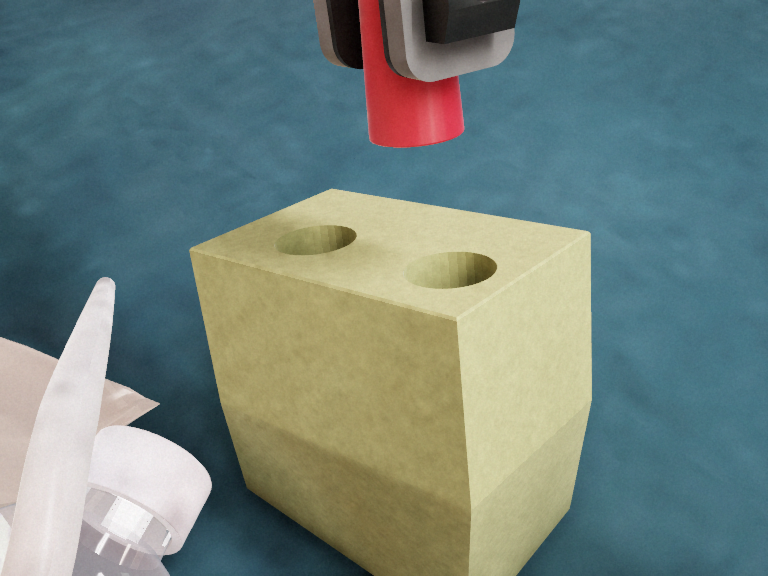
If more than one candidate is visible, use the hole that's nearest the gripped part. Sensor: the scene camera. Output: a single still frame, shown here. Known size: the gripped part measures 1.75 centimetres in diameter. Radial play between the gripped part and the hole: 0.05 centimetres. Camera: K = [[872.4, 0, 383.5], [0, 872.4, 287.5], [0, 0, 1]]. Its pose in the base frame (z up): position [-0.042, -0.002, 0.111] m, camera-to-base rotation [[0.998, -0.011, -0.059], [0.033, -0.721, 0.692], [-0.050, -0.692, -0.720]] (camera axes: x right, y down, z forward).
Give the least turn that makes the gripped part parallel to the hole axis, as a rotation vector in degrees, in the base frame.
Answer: [0, 0, 0]

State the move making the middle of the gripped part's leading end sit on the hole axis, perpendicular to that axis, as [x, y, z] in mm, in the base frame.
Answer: [4.1, 0.4, 0.1]

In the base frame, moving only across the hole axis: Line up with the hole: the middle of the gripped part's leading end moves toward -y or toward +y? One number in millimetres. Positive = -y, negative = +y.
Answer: 0

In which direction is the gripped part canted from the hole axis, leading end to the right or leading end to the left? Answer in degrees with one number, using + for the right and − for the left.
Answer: 0.4

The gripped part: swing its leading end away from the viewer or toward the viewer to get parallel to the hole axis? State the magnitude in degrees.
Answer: Toward, 0.2 degrees

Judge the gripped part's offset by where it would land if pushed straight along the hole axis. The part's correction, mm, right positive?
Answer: 4 mm

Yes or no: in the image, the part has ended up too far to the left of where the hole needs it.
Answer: Yes
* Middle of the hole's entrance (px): (449, 269)
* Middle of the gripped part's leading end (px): (416, 134)
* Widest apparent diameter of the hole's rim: 95 px
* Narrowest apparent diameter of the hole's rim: 37 px
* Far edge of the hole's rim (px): (447, 252)
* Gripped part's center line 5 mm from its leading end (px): (414, 107)
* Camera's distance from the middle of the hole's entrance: 17.2 cm
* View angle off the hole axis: 67.2 degrees
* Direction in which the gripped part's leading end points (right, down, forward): [0.11, 0.91, 0.40]
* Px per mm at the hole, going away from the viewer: 2.0
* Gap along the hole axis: 27 mm
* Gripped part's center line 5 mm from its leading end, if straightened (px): (414, 107)
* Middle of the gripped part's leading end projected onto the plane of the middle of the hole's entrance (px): (428, 271)
